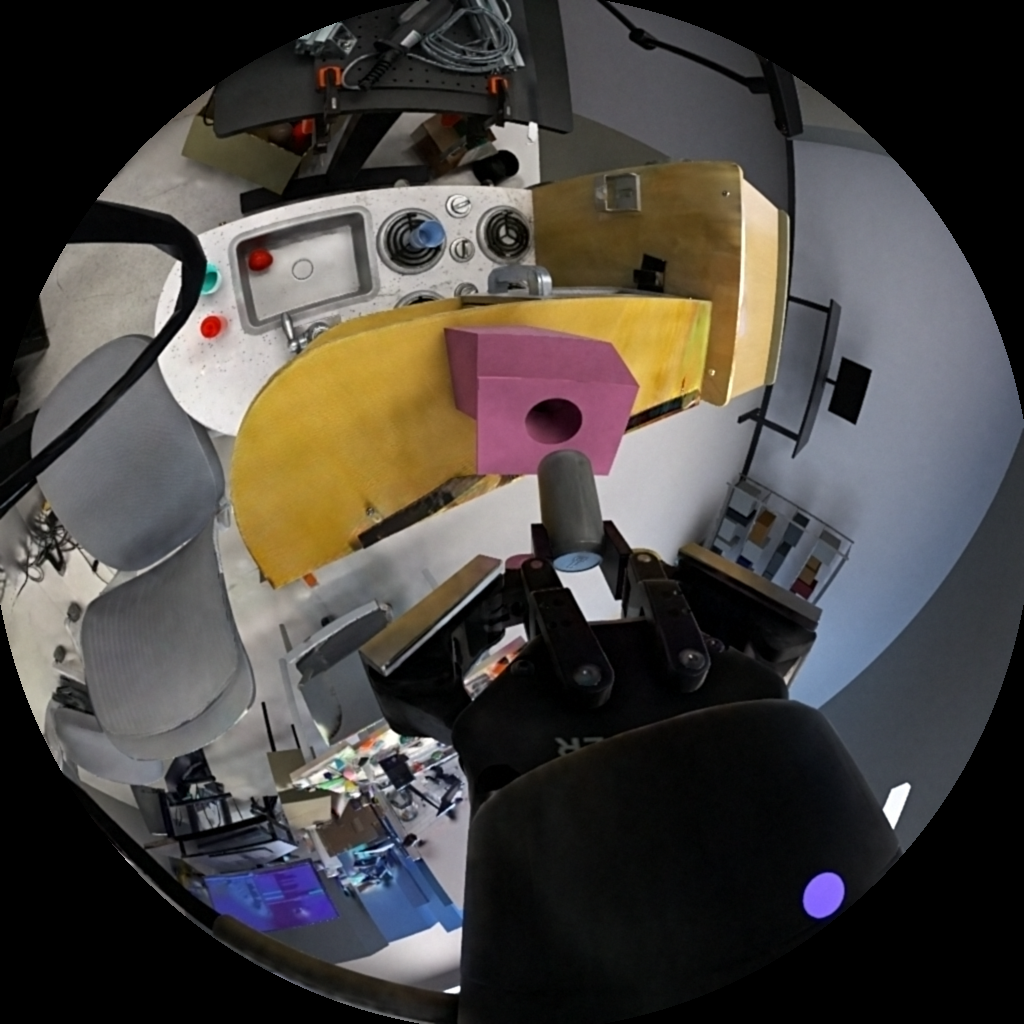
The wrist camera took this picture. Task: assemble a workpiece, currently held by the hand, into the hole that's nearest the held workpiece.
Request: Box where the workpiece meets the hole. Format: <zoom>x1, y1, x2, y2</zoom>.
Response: <zoom>440, 350, 720, 630</zoom>
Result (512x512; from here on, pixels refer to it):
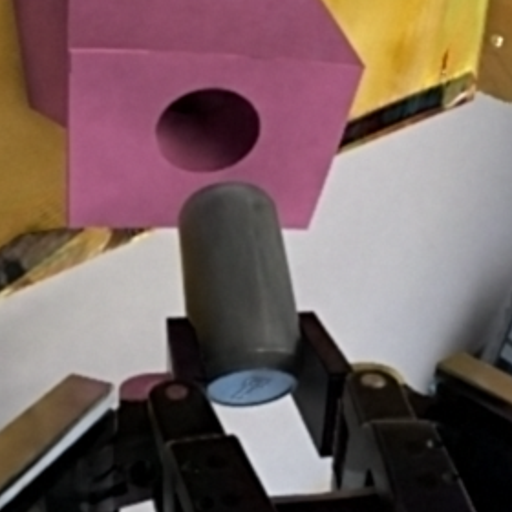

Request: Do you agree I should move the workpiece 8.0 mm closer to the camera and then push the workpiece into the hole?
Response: Not yet. Swing the workpiece's tail end 4 degrees right and 6 degrees closer to the camera, pivoting on its leading end. Then make that move, and guide it straight in.
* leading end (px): (226,212)
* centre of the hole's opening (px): (208,132)
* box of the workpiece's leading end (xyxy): [177, 179, 275, 241]
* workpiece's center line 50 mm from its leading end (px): (248,373)
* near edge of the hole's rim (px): (197,90)
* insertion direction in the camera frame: [-0.07, -0.78, 0.62]
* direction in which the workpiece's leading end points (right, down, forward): [-0.03, -0.85, 0.52]
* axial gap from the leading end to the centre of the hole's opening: 27.2 mm
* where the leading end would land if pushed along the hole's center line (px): (212,151)
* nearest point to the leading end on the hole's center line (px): (222,192)
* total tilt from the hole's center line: 7 degrees
